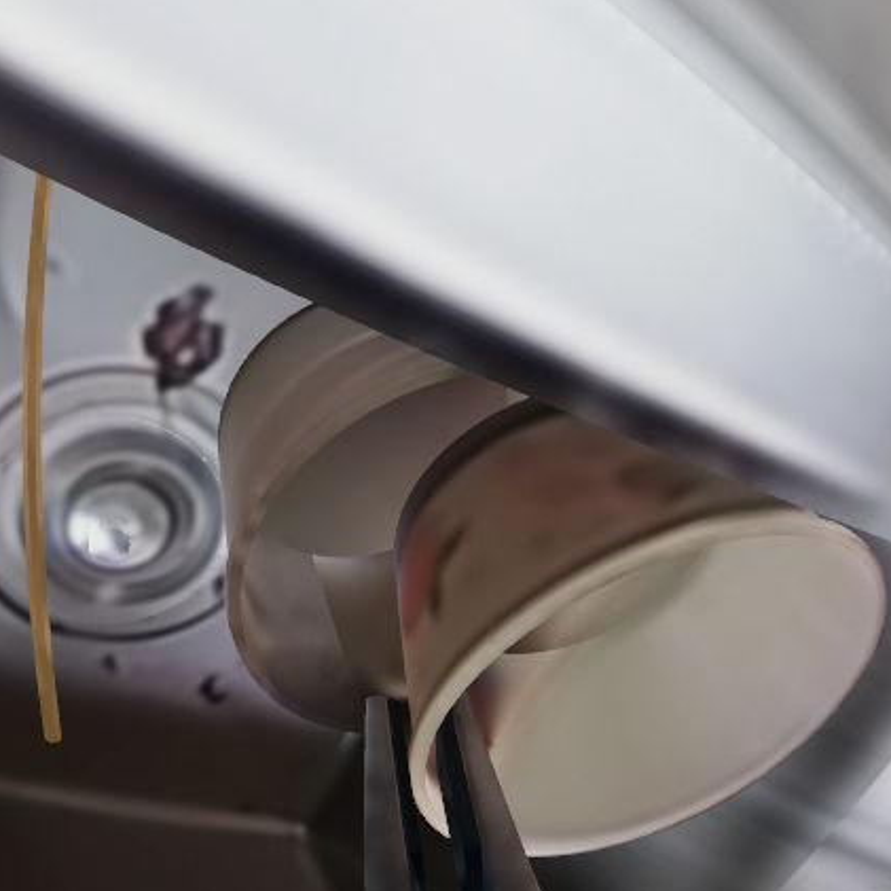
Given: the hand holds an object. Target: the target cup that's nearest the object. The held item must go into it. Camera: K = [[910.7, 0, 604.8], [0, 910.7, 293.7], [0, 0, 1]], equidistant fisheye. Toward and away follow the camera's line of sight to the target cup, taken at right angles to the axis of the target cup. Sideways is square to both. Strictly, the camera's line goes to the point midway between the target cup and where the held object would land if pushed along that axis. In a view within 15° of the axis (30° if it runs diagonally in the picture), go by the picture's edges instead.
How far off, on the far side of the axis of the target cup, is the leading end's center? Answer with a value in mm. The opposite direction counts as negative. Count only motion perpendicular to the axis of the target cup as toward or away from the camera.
-3.5

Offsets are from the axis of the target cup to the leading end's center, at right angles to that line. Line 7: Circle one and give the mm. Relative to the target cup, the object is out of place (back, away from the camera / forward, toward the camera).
Forward, toward the camera, 3.5 mm

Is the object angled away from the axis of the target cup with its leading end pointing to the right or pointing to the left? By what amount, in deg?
right, 10°
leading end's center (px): (563, 527)
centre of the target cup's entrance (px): (460, 572)
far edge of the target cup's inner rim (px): (548, 670)
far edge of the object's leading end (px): (621, 611)
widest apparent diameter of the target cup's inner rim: 442 px
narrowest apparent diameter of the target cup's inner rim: 313 px
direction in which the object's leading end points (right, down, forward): [-0.38, -0.46, 0.80]
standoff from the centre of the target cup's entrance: 12.6 mm
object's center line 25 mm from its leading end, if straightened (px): (613, 584)
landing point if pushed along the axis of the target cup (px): (540, 501)
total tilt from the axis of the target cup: 10°
